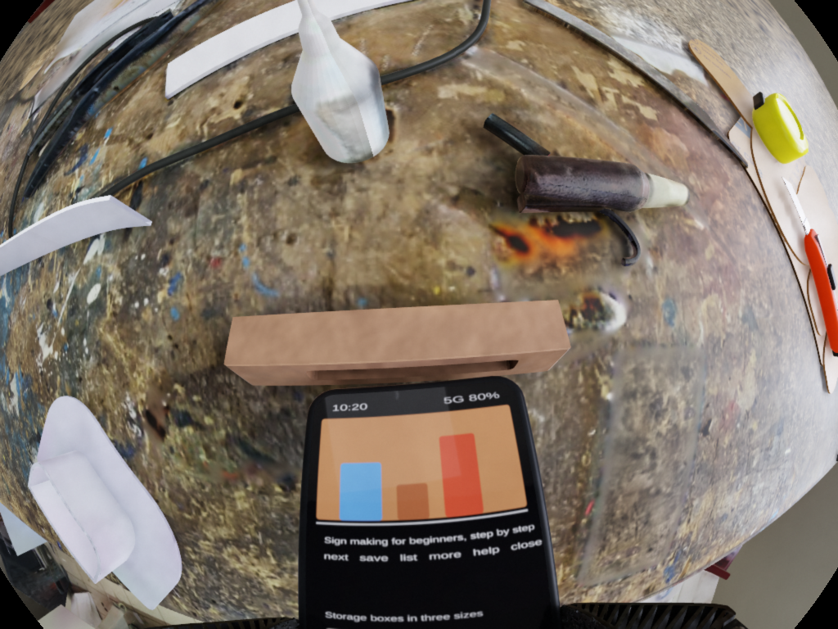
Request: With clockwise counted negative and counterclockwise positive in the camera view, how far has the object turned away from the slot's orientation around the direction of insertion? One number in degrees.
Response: +4°

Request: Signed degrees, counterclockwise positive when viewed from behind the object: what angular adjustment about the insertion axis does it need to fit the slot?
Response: -4

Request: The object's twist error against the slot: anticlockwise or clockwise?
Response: The twist error is anticlockwise.

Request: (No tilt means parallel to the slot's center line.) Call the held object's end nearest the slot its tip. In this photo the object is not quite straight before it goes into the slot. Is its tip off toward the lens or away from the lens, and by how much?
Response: Away from the lens, 11°
